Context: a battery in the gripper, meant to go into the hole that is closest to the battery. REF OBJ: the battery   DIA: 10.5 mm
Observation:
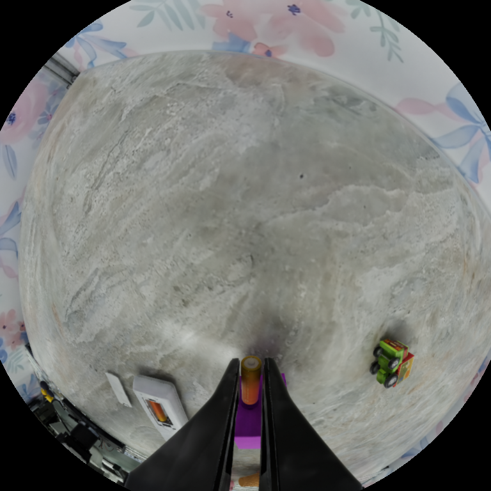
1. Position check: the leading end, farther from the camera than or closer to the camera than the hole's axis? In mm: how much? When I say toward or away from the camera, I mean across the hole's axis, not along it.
2 mm closer
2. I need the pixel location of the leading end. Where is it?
[249, 398]
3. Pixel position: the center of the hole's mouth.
[249, 402]
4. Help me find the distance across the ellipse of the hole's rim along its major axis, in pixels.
19
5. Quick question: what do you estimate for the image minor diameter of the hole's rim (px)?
15
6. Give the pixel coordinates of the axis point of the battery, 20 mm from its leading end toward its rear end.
[250, 384]
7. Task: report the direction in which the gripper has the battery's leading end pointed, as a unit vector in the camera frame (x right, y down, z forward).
[0.00, 0.96, 0.29]
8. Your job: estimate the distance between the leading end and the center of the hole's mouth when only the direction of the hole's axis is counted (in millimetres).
10
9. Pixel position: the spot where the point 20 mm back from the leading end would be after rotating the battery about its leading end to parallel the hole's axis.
[248, 384]
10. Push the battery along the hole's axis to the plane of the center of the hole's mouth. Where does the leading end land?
[250, 404]
